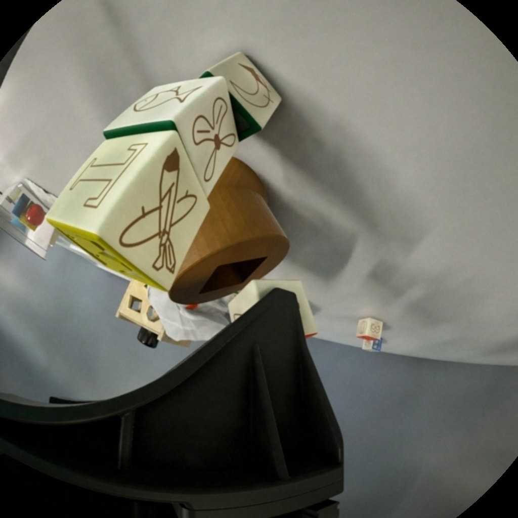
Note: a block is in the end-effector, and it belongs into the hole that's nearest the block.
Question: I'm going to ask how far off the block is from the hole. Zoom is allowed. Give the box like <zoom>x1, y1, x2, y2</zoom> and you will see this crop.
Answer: <zoom>160, 150, 330, 320</zoom>
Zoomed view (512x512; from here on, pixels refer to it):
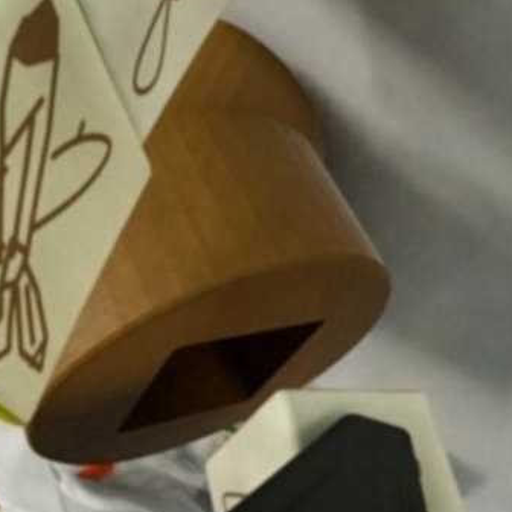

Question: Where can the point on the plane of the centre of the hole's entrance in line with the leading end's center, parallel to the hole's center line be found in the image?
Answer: (262, 329)

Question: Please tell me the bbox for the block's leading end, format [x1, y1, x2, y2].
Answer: [202, 384, 426, 461]

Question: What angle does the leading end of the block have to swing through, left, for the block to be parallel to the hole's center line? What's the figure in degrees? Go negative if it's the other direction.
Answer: 12

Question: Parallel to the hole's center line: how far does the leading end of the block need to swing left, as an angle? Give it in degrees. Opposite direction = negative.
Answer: 12

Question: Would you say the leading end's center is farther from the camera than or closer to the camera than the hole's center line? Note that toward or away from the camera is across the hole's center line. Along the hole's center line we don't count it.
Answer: Closer

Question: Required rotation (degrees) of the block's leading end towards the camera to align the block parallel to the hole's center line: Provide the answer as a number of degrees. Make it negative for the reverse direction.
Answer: 9

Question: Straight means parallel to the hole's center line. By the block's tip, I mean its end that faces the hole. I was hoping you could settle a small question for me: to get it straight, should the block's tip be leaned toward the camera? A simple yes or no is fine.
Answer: Yes

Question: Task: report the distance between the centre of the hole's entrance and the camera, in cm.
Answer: 14.0 cm

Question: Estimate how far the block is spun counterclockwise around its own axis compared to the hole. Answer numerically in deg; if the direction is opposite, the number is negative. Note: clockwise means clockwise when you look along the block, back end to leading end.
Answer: 1

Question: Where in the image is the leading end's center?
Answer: (311, 426)

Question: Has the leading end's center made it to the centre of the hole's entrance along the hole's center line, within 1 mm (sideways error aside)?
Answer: No

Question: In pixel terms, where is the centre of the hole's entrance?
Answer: (218, 378)

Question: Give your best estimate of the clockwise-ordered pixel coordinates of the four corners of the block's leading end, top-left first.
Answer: (276, 384), (426, 387), (337, 456), (202, 461)

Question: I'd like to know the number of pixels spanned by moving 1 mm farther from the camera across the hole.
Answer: 1.6
